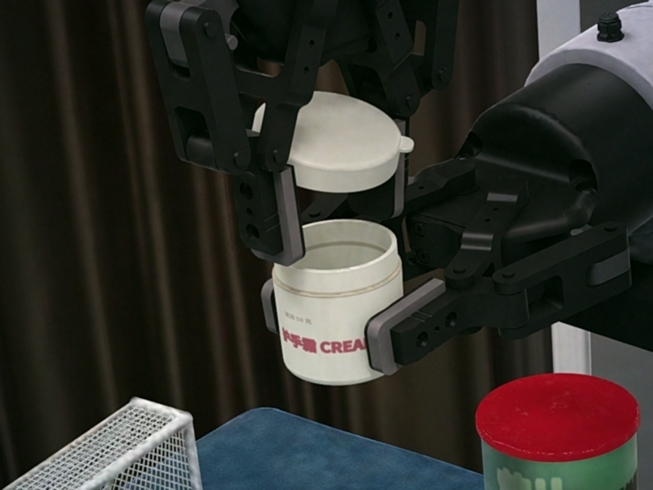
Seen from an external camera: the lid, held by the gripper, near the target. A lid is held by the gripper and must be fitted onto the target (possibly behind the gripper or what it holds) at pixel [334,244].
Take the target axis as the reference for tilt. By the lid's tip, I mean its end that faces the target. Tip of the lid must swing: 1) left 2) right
2
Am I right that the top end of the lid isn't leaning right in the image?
No
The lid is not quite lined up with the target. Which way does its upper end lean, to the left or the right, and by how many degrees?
To the right, 13°
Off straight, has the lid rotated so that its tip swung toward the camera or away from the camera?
Away from the camera
